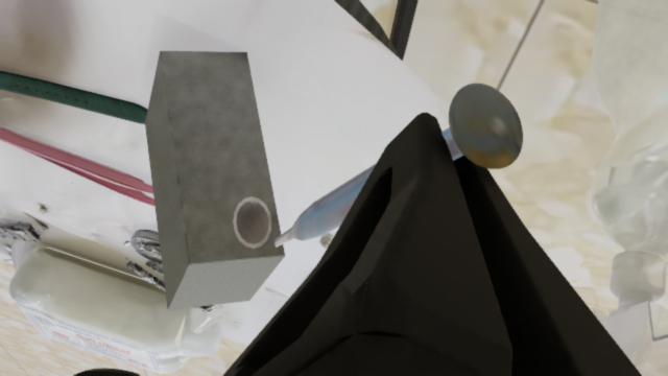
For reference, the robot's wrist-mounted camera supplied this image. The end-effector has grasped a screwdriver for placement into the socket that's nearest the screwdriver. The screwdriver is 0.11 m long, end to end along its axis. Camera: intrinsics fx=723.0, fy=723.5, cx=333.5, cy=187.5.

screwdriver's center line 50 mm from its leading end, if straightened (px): [326, 174]
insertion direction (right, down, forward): [-0.32, 0.41, 0.85]
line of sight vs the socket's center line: 26°
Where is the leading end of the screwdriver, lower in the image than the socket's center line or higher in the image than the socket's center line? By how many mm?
lower, 11.0 mm
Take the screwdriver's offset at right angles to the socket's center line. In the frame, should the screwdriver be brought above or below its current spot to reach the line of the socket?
Above
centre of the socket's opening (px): [252, 222]
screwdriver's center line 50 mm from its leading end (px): [346, 204]
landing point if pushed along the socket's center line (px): [267, 255]
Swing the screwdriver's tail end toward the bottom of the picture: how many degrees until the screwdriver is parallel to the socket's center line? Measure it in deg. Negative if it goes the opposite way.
-8
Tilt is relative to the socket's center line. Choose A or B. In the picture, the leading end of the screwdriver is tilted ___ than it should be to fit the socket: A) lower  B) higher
B
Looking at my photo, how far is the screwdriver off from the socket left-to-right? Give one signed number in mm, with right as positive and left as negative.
+5.4 mm
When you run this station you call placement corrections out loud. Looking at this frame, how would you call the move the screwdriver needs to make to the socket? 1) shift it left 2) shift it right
1
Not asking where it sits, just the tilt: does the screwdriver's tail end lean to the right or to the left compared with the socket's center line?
right
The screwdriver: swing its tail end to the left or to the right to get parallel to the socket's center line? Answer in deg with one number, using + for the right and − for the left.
-7
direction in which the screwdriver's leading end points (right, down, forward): [-0.43, 0.26, 0.86]
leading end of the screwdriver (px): [276, 242]
